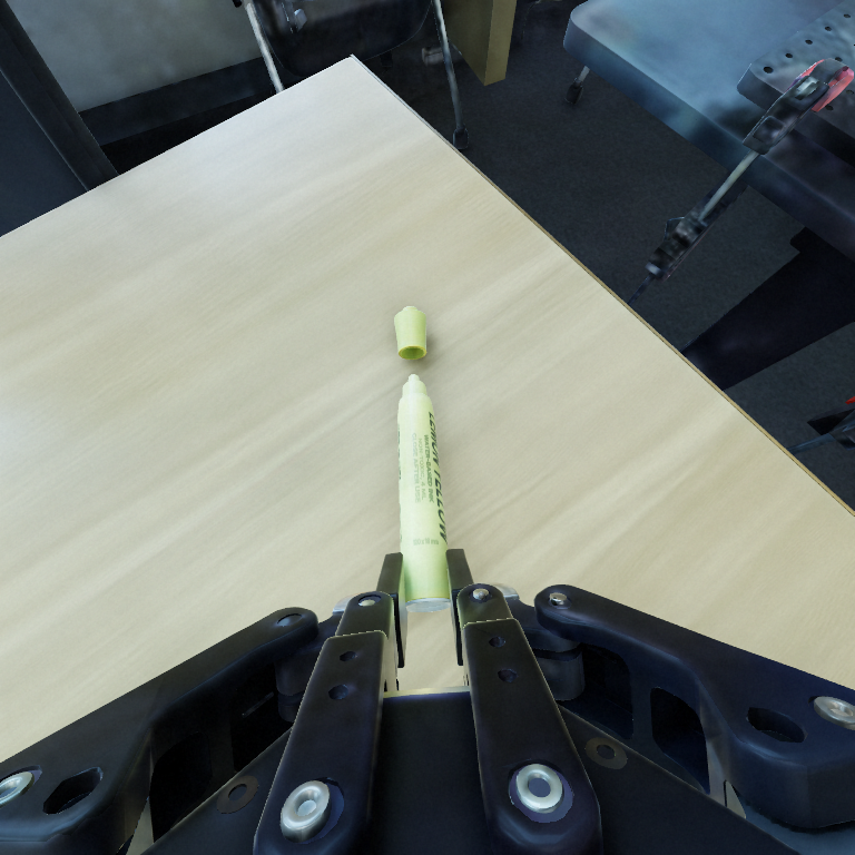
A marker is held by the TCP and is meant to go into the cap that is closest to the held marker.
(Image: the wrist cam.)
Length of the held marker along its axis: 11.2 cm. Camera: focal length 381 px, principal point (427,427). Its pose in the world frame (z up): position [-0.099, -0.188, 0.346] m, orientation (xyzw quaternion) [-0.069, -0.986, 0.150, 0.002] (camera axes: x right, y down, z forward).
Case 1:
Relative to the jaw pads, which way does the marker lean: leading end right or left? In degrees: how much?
1° right
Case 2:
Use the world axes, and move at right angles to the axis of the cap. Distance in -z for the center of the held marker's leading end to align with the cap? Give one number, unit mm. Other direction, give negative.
8.7
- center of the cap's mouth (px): (412,353)
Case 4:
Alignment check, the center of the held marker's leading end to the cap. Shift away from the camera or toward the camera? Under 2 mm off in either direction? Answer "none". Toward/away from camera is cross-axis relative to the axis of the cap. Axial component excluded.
away
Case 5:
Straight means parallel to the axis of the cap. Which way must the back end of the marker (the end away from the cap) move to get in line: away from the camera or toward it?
Away from the camera
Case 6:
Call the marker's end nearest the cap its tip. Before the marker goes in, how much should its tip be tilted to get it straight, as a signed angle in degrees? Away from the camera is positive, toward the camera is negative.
-19°
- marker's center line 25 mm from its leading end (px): (415,412)
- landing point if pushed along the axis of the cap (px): (411,345)
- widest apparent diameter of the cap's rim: 23 px
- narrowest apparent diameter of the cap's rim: 11 px
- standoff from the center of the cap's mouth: 17.4 mm
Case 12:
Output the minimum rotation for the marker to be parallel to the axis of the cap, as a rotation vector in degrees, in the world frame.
[-19, 1, -1]
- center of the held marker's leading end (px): (413,375)
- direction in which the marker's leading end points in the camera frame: [-0.07, -0.80, 0.59]
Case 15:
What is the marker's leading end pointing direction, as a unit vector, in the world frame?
[-0.06, -0.94, -0.32]
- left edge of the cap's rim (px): (400,353)
